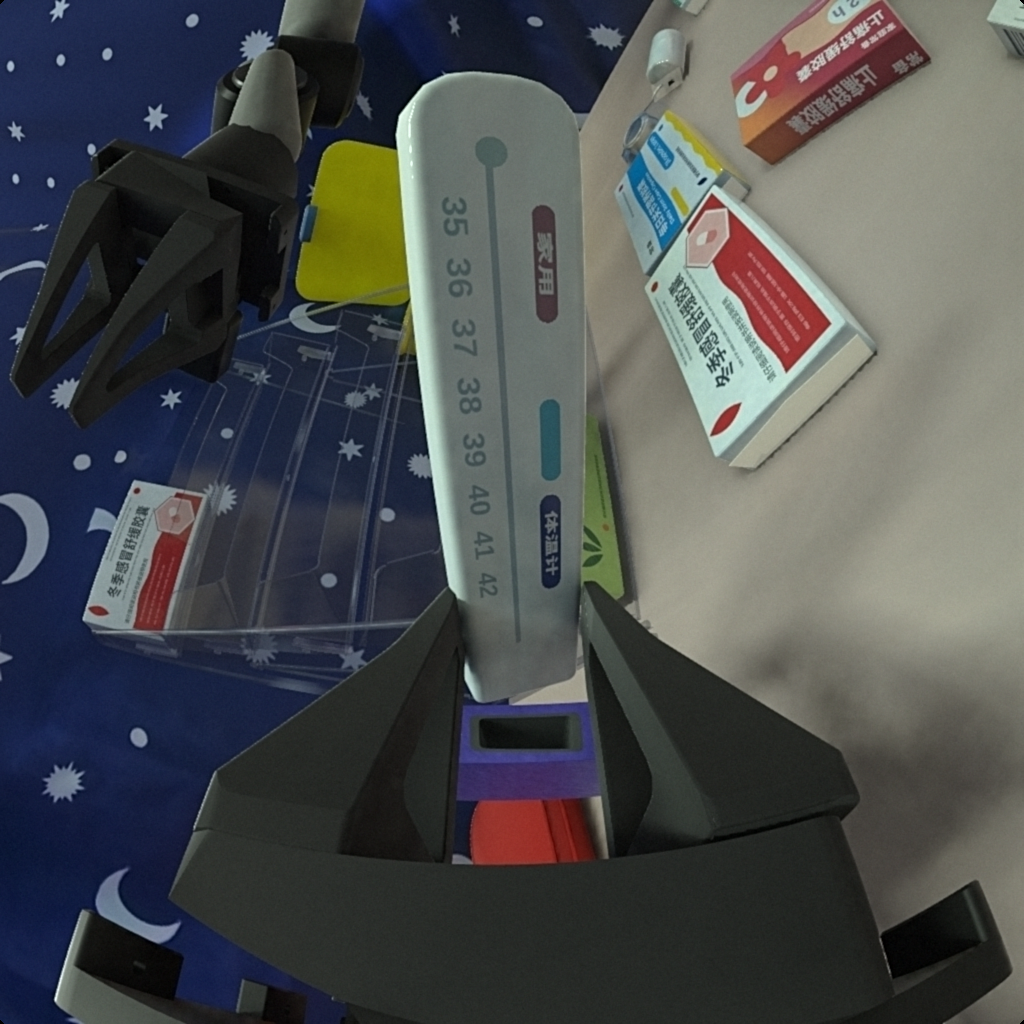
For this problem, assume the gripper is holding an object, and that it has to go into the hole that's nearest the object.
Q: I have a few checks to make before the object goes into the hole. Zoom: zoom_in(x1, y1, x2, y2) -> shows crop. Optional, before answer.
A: zoom_in(260, 280, 810, 830)
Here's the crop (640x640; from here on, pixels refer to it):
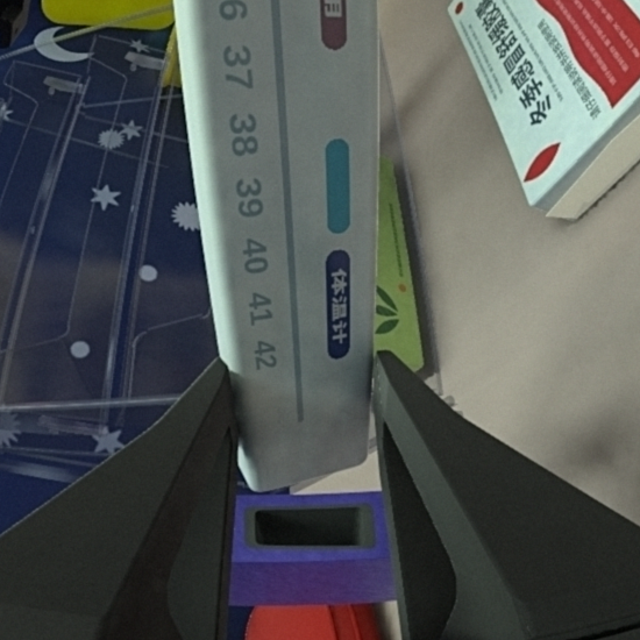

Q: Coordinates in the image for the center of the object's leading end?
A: (305, 468)

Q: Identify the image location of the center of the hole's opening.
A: (308, 528)

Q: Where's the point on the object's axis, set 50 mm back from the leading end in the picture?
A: (295, 289)

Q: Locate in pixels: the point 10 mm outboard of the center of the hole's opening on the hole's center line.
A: (307, 515)

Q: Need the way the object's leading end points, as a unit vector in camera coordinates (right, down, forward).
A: [0.05, 0.87, 0.50]

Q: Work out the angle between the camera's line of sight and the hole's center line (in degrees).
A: 19.9°

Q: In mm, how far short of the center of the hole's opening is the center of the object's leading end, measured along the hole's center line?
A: 28.7 mm

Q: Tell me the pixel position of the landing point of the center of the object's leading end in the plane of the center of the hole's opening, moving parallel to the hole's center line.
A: (309, 512)

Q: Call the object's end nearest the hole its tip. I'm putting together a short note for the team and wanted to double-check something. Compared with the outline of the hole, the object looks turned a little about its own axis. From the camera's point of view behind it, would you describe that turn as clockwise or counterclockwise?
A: Counterclockwise

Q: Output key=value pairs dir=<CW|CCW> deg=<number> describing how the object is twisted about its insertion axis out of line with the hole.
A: dir=CCW deg=20.9

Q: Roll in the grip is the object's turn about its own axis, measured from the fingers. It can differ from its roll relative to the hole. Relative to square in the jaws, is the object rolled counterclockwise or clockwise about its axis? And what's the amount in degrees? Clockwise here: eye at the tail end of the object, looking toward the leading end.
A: Counterclockwise, 20.2°

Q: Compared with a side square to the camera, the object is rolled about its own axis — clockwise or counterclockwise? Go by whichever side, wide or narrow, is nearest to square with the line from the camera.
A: Counterclockwise

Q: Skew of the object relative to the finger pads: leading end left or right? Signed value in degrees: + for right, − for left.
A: 0.7

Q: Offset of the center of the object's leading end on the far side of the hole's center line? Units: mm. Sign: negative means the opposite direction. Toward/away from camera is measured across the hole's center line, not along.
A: 4.7

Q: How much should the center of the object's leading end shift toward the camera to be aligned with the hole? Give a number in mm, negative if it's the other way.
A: 4.7

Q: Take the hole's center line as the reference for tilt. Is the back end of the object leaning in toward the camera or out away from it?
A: away

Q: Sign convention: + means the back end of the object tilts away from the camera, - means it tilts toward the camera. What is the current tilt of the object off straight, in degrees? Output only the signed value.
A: +14.8
